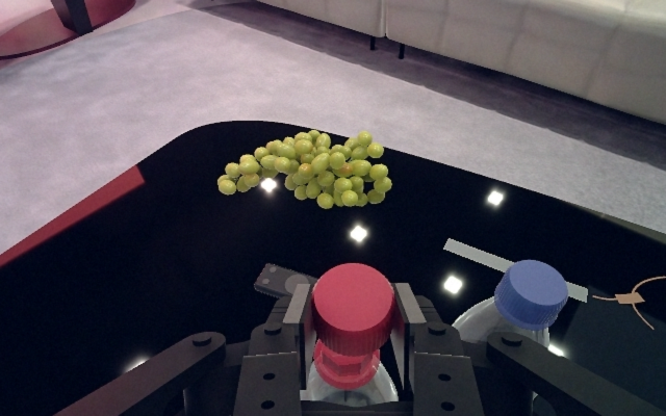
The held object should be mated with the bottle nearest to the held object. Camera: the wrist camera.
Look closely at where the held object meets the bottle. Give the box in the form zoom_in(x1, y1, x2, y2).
zoom_in(280, 236, 460, 416)
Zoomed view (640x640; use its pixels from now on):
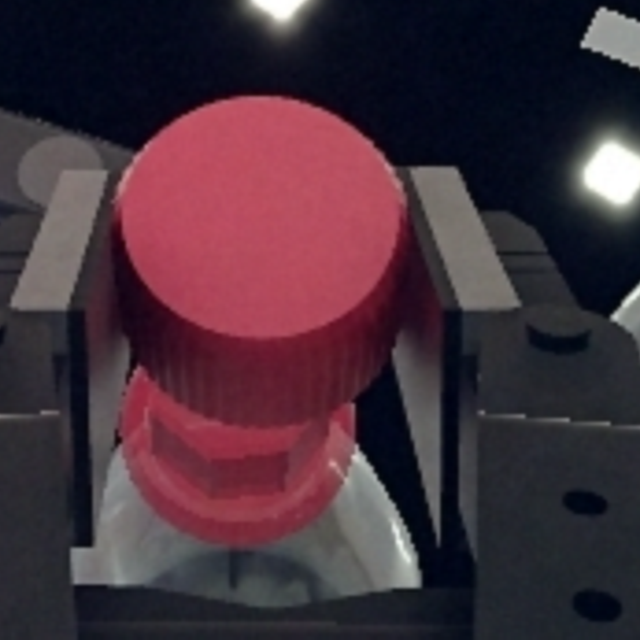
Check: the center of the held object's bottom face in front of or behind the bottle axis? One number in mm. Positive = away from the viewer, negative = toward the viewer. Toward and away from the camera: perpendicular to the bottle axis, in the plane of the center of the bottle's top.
-8.0
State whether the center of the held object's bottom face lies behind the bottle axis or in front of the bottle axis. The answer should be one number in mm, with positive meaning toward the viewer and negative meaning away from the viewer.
8.0
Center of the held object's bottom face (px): [260, 289]
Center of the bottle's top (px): [236, 366]
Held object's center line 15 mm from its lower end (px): [259, 214]
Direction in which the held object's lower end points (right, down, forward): [0.04, 0.69, 0.72]
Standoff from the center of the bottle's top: 33.9 mm
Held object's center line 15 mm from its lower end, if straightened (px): [261, 212]
